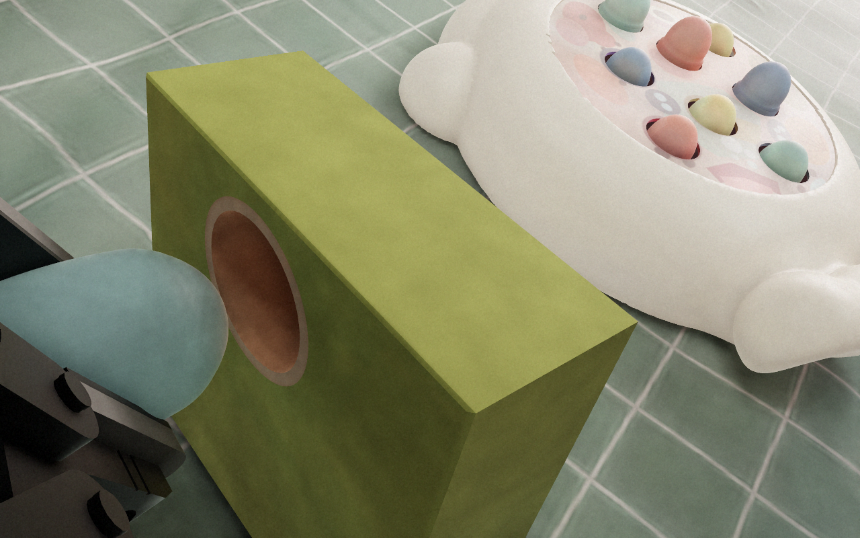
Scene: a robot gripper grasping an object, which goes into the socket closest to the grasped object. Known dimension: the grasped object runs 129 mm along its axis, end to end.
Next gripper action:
Shift the object 2.6 mm toward the camera. Then push it straight in.

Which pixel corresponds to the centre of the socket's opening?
(252, 293)

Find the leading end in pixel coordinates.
(219, 304)

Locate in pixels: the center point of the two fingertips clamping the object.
(68, 385)

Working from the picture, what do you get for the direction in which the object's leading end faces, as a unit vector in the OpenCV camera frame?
[0.76, -0.30, 0.58]

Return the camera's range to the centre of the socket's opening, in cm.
14.6 cm

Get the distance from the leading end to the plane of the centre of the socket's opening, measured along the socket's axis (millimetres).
5.8 mm

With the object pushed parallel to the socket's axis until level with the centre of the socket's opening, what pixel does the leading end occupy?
(247, 294)
